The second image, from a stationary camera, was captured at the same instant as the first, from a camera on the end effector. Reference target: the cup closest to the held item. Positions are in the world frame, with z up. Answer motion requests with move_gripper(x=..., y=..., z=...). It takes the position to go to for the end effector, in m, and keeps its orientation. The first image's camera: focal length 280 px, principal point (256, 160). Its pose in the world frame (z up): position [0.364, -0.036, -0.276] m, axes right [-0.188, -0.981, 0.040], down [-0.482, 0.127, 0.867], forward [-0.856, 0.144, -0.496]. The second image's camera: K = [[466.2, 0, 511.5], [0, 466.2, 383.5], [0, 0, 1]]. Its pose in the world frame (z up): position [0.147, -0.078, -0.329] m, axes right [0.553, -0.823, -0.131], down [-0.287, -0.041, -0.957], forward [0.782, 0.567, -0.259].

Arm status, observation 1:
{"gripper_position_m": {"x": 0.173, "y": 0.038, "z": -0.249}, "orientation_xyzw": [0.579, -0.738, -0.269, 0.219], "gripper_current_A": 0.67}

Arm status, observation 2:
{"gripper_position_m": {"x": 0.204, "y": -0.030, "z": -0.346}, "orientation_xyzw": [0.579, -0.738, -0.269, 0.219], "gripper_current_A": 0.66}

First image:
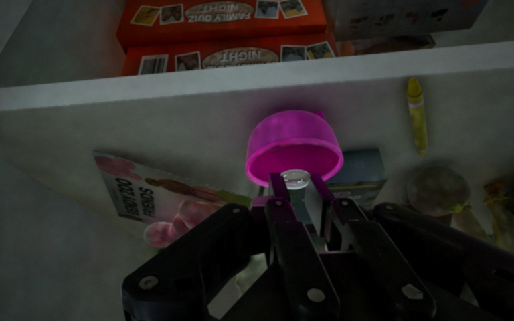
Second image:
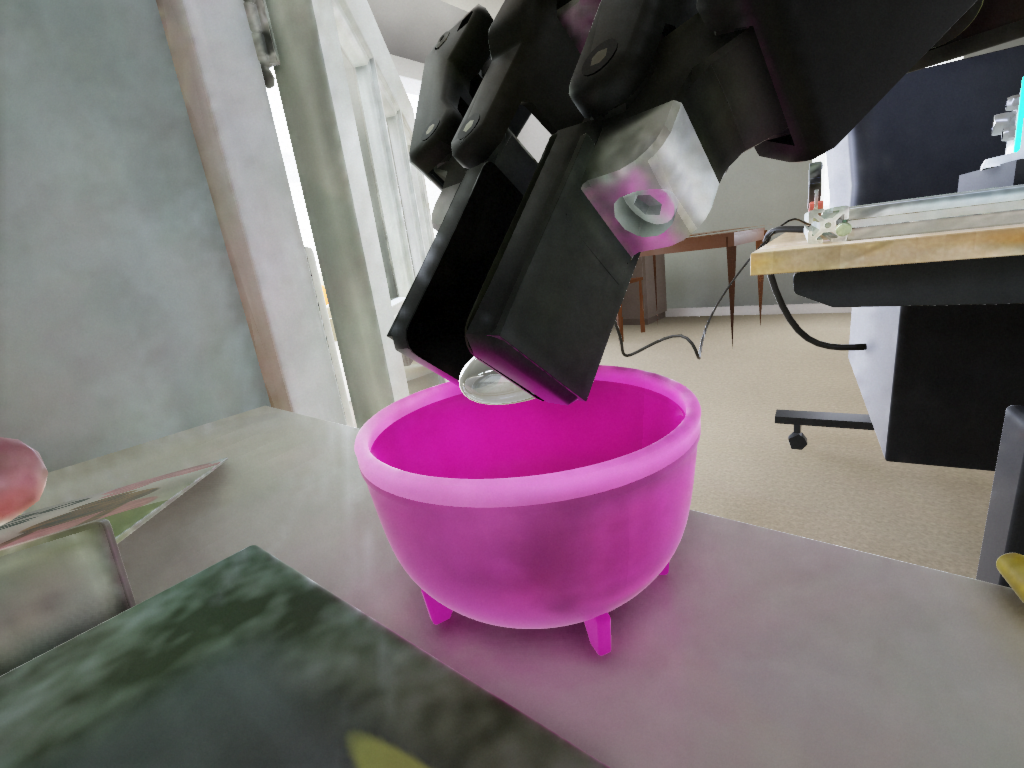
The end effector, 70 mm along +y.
move_gripper(x=0.204, y=0.040, z=-0.346)
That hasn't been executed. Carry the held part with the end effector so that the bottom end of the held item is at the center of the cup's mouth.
move_gripper(x=0.205, y=-0.030, z=-0.349)
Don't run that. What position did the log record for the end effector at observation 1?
{"x": 0.173, "y": 0.038, "z": -0.249}
